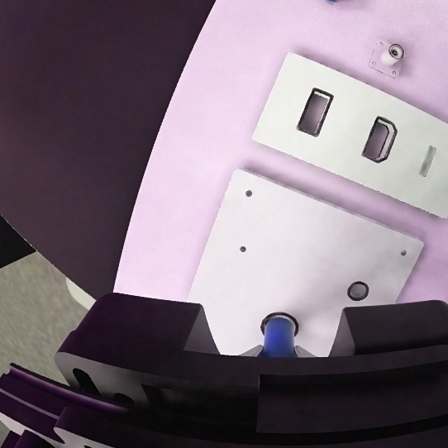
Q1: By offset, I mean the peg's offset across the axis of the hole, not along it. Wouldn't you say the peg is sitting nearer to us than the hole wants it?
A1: Yes
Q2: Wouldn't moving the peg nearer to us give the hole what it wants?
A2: No
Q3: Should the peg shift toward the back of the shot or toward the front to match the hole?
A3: Toward the back
